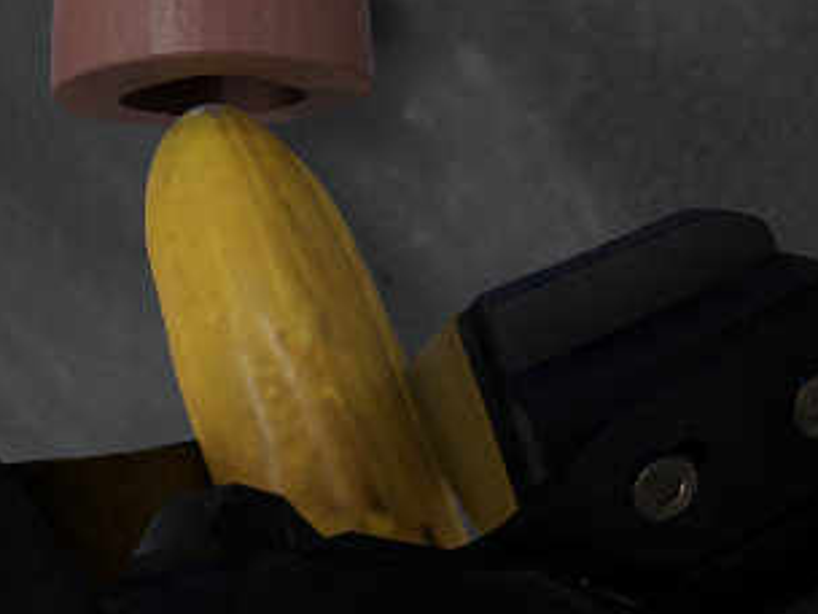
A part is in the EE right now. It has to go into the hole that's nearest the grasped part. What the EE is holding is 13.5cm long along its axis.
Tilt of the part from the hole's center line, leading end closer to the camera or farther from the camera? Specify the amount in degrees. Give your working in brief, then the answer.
If it were straight, the part would be seen about 78° from end-on
It's seen about 70° from end-on
Its back end leans 78 - 70 = 8° closer to the camera, so its leading end points farther from the camera
=> 8° farther
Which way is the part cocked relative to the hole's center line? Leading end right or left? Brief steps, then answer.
Leading end at (193, 110)
50 mm back along its center line: (295, 374)
If it were straight, that would be at (201, 390)
The difference has a component of 92.5 px right
At about 5.81 px/mm, that's 92.5 / 5.81 = 15.9 mm
Its back end leans asin(15.9 / 50) = 19° that way, so its leading end points left
=> Left
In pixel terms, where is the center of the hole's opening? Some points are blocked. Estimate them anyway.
(212, 98)
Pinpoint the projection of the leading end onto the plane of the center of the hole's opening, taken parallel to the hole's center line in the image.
(193, 93)
